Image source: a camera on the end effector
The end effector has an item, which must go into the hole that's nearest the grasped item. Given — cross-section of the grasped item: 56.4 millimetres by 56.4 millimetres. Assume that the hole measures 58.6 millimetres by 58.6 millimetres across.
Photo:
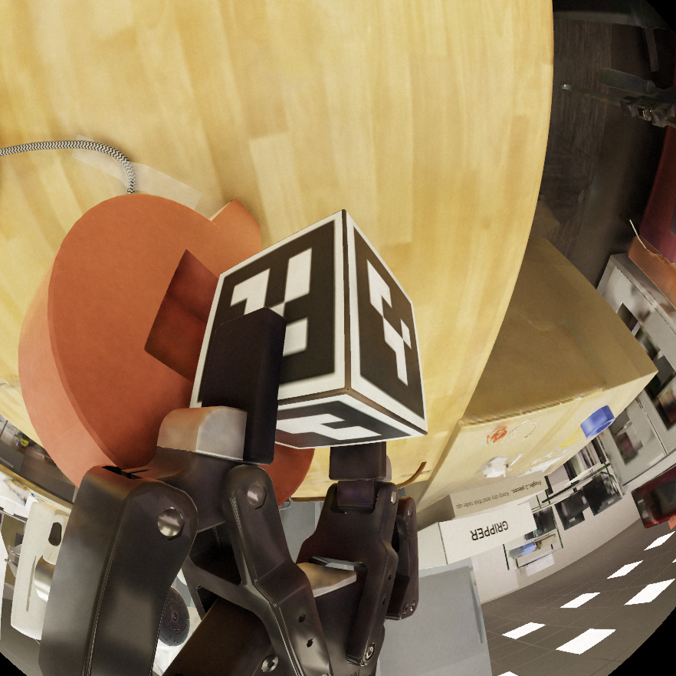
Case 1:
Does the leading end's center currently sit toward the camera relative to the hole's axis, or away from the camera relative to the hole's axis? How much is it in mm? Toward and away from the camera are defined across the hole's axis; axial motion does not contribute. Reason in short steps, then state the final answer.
Leading end at (258, 366), hole at (221, 333)
Gap along the axis ≈ 7.9 mm
Pushed straight in, it lands at (244, 374)
Its miss has a component of 0.3 px away from the camera
Scale that way ≈ 1.42 px/mm
Offset = 0.3 / 1.42 = 0.2 mm
=> 0.2 mm away
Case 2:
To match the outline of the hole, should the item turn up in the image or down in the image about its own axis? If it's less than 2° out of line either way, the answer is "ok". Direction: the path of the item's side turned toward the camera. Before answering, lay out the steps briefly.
Across its leading end, its midline runs from (250, 437) to (266, 307)
Matched to the hole, that would run from (242, 433) to (272, 312)
So it's rolled about 8° down in the image
=> up
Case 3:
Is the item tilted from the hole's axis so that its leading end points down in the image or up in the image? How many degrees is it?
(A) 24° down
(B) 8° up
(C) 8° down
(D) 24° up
B
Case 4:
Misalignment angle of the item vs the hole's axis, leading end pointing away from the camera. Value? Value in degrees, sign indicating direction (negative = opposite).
11
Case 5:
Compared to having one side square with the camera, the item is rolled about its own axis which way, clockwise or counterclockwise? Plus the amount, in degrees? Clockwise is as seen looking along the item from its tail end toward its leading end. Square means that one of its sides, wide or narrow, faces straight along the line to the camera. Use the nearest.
32° clockwise
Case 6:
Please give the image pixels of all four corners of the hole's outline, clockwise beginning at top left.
(186, 248), (268, 324), (266, 426), (143, 349)
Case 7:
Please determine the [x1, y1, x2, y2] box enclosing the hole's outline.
[143, 248, 268, 426]
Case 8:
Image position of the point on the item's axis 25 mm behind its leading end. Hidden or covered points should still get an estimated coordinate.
(309, 353)
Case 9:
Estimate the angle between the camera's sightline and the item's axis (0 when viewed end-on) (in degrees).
48
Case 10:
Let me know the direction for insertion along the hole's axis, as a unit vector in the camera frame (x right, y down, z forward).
[-0.83, 0.45, 0.33]
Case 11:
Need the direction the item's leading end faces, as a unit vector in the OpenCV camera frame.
[-0.82, 0.28, 0.50]
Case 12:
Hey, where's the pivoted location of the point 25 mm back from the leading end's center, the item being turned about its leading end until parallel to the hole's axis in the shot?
(310, 340)
